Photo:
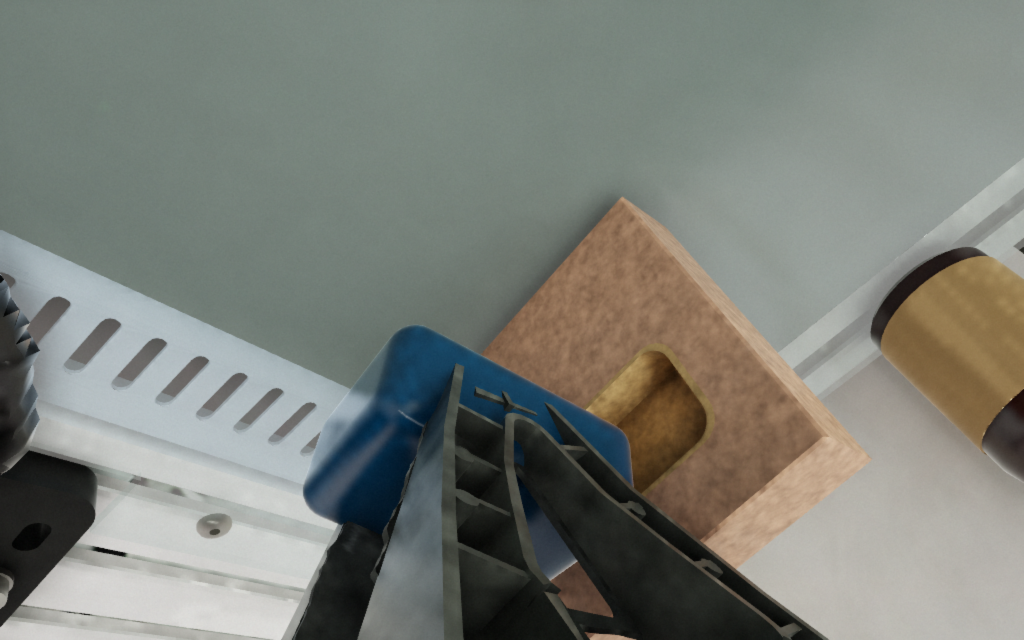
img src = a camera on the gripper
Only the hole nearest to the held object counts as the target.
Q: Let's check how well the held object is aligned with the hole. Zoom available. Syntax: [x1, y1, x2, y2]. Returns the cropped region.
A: [270, 20, 890, 640]
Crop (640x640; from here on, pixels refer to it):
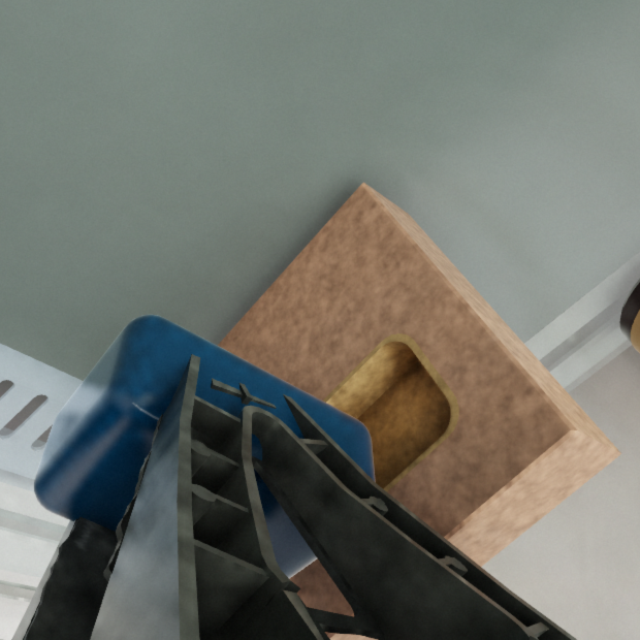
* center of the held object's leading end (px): (322, 515)
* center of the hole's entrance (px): (361, 435)
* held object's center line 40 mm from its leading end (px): (131, 427)
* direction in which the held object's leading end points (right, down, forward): [0.83, 0.46, 0.32]
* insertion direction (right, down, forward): [0.70, 0.32, 0.64]
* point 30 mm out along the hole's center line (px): (260, 399)
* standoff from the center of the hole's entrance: 13 mm
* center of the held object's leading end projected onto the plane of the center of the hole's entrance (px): (365, 525)
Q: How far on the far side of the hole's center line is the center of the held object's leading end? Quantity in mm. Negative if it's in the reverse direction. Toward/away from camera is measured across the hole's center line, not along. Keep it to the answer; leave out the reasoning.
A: -7
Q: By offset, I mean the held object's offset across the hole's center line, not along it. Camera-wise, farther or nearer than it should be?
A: Nearer
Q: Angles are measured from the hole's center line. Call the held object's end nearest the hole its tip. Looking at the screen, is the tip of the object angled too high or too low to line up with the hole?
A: Too low
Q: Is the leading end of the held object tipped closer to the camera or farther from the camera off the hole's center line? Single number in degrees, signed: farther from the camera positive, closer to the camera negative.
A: -19
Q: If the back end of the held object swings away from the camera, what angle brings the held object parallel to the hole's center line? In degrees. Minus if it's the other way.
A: -19
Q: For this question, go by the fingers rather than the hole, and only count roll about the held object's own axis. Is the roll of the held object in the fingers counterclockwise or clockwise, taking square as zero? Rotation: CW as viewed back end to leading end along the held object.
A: clockwise
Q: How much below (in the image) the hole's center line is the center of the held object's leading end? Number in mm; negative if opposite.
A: 17
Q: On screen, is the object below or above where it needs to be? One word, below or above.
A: below
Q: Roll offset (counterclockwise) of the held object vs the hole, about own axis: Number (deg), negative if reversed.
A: -12
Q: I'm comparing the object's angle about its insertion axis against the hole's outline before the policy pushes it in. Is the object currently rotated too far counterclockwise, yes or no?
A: No.
